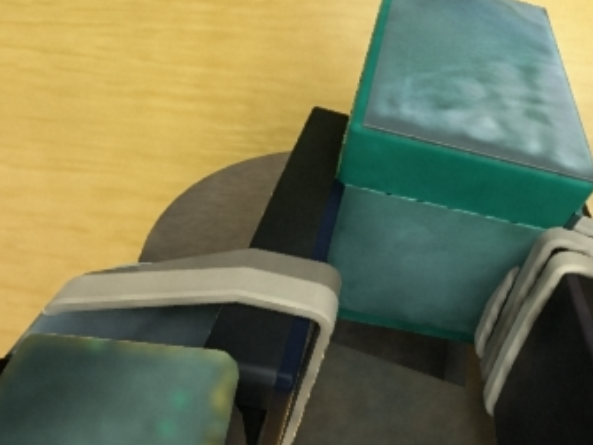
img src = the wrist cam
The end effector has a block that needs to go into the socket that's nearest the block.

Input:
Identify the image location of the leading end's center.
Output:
[405, 226]
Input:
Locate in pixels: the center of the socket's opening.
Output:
[392, 259]
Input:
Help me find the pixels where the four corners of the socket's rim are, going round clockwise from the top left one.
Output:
[346, 179], [474, 222], [465, 387], [262, 318]
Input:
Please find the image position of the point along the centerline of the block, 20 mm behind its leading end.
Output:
[437, 146]
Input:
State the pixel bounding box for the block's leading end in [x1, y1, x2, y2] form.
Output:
[306, 137, 479, 349]
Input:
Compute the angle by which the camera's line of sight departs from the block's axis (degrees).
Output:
40°
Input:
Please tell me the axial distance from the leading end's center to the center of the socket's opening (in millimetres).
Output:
6 mm
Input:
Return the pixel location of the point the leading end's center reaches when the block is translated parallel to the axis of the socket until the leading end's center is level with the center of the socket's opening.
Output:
[396, 254]
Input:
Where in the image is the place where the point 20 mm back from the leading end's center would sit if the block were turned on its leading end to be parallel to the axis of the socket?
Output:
[439, 127]
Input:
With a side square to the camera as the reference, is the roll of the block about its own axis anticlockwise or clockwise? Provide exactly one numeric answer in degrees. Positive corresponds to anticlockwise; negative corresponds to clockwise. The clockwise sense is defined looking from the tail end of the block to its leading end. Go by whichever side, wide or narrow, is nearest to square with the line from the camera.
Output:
+12
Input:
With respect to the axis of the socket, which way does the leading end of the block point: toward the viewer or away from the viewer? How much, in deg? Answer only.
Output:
Away, 16°
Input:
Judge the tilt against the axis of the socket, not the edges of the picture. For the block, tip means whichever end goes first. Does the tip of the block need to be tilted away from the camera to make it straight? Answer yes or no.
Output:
no
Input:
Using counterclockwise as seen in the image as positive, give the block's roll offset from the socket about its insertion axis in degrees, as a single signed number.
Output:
9
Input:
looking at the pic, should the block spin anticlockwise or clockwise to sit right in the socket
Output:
clockwise
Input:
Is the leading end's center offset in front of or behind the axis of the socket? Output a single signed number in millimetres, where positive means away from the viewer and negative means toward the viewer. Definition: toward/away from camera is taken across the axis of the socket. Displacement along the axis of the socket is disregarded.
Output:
+2
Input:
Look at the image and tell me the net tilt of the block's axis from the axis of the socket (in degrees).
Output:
16°
